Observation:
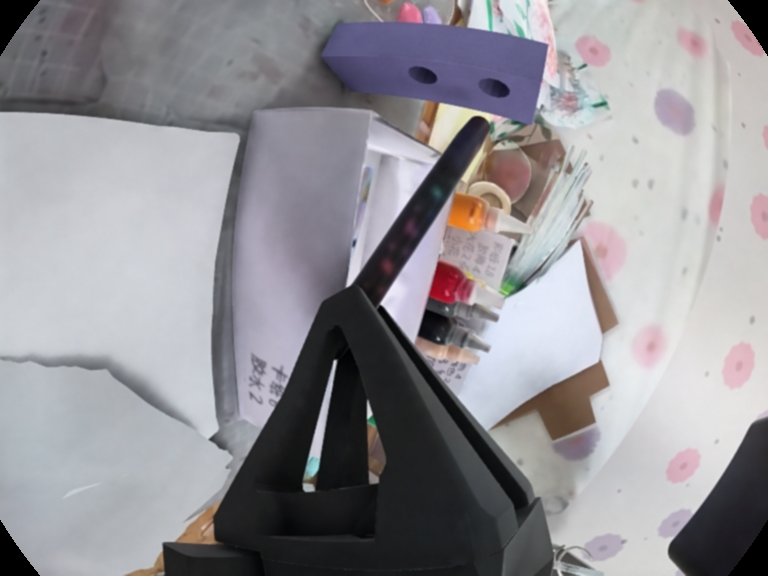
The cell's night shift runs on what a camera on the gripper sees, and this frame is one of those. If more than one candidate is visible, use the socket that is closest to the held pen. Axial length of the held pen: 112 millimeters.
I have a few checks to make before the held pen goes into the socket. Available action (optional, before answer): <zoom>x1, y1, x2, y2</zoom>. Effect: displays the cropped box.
<zoom>400, 50, 560, 210</zoom>
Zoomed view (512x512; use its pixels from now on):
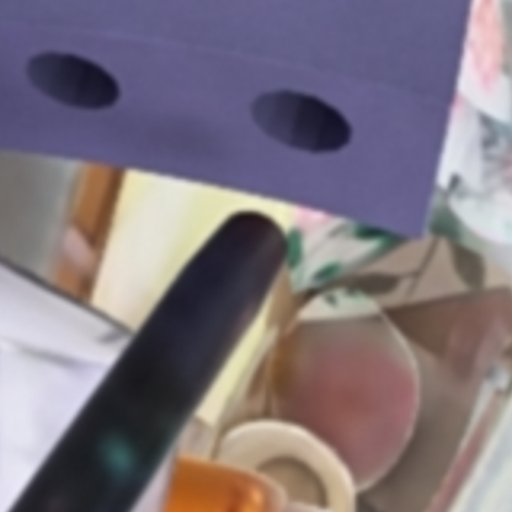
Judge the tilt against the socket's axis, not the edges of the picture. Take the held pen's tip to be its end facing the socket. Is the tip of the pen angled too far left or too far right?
Too far right
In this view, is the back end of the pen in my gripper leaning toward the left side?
Yes
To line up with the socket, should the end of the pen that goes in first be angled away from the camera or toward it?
toward
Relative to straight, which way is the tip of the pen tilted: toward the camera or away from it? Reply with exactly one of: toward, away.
away
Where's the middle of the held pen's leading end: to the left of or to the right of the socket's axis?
Left
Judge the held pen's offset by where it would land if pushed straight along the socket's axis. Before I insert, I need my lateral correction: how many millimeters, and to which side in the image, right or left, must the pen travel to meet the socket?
0.8 mm, right
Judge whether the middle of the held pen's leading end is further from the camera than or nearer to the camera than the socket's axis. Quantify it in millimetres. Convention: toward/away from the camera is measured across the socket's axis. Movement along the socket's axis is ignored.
Further, 3.6 mm
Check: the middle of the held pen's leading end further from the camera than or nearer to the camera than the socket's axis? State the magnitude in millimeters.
Further, 3.6 mm
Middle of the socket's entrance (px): (300, 122)
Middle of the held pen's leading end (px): (263, 228)
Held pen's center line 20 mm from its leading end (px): (196, 325)
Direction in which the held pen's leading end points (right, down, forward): [0.55, -0.83, 0.10]
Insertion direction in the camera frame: [0.32, -0.94, -0.12]
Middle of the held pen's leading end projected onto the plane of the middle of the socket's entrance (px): (291, 133)
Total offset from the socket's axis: 3.7 mm
